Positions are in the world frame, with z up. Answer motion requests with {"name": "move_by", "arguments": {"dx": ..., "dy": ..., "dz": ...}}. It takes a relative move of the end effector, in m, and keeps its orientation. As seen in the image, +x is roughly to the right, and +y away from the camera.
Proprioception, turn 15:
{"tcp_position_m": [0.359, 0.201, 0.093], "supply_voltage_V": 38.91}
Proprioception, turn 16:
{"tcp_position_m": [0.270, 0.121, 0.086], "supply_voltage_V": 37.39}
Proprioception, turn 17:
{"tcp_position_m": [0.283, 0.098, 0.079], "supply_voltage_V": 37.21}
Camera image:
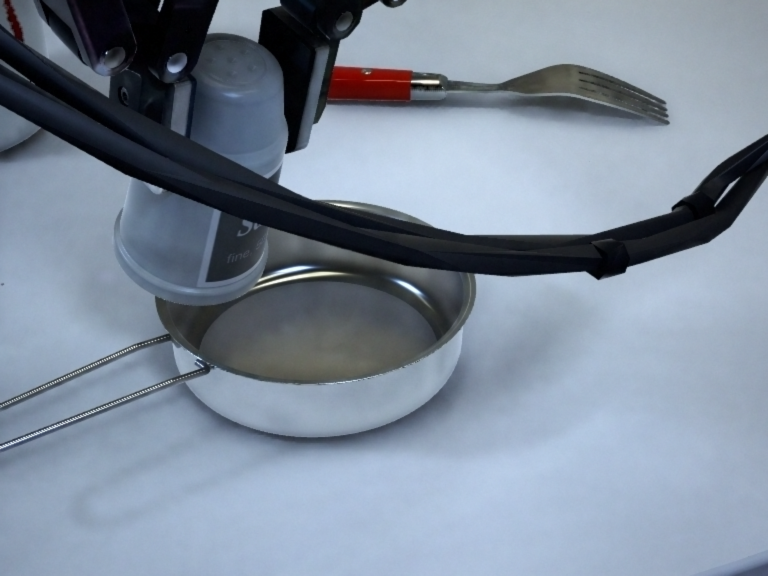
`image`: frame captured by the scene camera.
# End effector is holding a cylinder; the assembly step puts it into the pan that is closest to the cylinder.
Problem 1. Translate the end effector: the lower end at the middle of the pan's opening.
{"name": "move_by", "arguments": {"dx": 0.037, "dy": 0.005, "dz": -0.015}}
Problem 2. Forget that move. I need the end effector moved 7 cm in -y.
{"name": "move_by", "arguments": {"dx": 0.000, "dy": -0.070, "dz": 0.000}}
